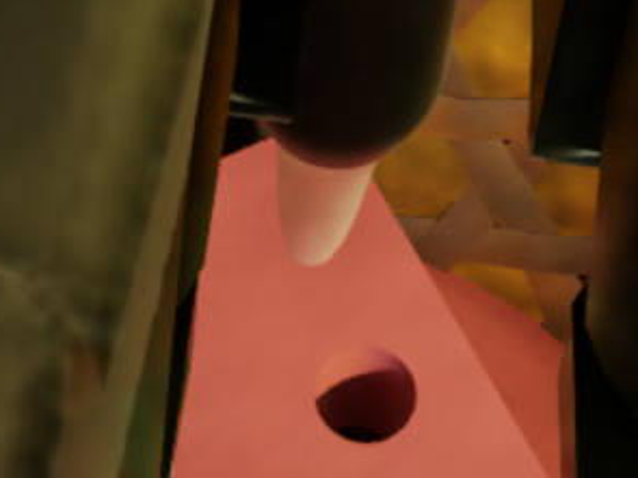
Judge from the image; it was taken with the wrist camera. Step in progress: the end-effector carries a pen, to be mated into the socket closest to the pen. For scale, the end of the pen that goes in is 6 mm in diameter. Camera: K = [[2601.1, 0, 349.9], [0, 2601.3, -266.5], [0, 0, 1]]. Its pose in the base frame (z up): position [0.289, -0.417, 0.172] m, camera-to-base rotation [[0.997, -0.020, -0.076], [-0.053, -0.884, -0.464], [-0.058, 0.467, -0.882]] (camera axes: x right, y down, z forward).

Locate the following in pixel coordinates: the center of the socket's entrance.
(365, 393)
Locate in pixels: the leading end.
(310, 245)
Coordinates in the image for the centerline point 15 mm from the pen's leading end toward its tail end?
(332, 120)
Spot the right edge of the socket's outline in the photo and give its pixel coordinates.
(416, 400)
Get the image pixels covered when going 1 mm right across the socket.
15.4
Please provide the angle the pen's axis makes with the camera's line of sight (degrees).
27
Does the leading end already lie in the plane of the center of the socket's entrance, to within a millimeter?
no
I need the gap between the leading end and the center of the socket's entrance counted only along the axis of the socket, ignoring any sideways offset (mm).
20
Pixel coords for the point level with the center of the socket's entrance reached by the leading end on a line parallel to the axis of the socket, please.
(295, 383)
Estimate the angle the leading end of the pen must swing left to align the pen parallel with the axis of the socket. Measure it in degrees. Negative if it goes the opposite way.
-2
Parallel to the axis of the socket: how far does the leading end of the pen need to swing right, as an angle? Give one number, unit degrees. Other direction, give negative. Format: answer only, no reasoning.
2
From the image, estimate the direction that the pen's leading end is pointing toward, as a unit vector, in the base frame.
[-0.16, -0.90, -0.41]
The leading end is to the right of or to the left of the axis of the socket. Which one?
left
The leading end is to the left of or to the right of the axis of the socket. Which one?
left
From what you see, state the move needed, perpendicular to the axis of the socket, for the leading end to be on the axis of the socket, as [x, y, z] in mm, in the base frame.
[4.5, -0.7, 0.2]
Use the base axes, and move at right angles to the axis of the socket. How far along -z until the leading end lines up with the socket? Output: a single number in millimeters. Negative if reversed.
0
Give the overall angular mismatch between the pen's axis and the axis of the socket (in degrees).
2
